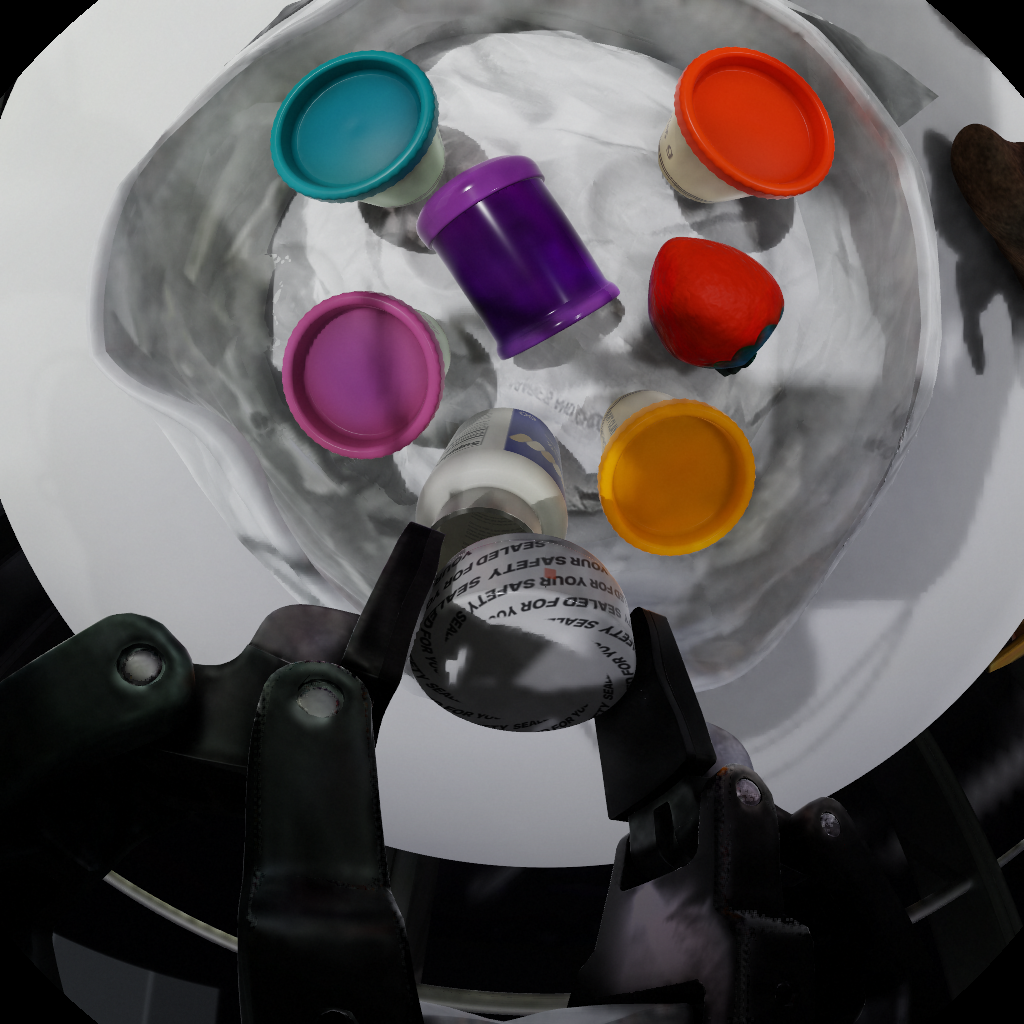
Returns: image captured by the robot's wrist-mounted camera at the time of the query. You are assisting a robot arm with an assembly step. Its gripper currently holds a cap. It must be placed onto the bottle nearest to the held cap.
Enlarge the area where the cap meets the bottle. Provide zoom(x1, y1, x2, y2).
zoom(280, 270, 710, 700)
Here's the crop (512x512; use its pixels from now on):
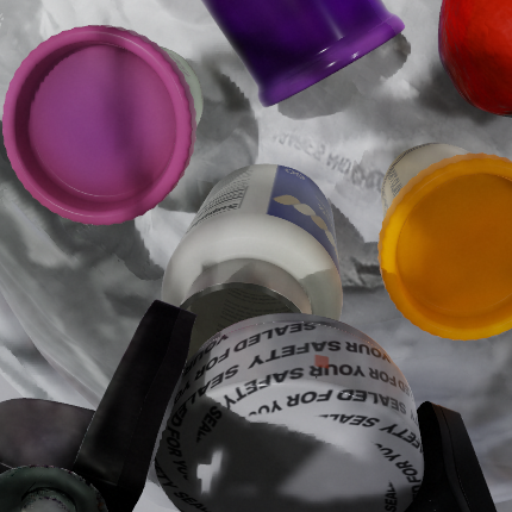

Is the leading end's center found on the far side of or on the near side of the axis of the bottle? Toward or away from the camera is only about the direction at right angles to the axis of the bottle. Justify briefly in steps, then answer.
Leading end at (292, 402), bottle at (240, 351)
Gap along the axis ≈ 26.4 mm
Pushed straight on, it lands at (296, 323)
Its miss has a component of 34.3 px to the near side
Scale that way ≈ 3.98 px/mm
Offset = 34.3 / 3.98 = 8.6 mm
Answer: Near side

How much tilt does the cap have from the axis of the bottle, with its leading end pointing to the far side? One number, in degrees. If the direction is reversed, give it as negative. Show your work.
Leading end at (292, 402)
10 mm back along its center line: (290, 446)
If it were straight, that would be at (290, 442)
The difference has a component of 4.2 px to the far side
At about 4.72 px/mm, that's 4.2 / 4.72 = 0.9 mm
Its back end leans asin(0.9 / 10) = 5° that way, so its leading end points to the near side
Answer: -5

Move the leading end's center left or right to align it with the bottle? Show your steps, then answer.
Leading end at (292, 402), bottle at (240, 351)
Gap along the axis ≈ 26.4 mm
Pushed straight on, it lands at (296, 323)
Its miss has a component of 51.5 px right
Scale that way ≈ 4.7 px/mm
Offset = 51.5 / 4.7 = 11.0 mm
Answer: Left
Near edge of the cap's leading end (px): (308, 311)
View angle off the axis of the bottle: 34°
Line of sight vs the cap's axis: 44°
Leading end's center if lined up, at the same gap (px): (224, 431)
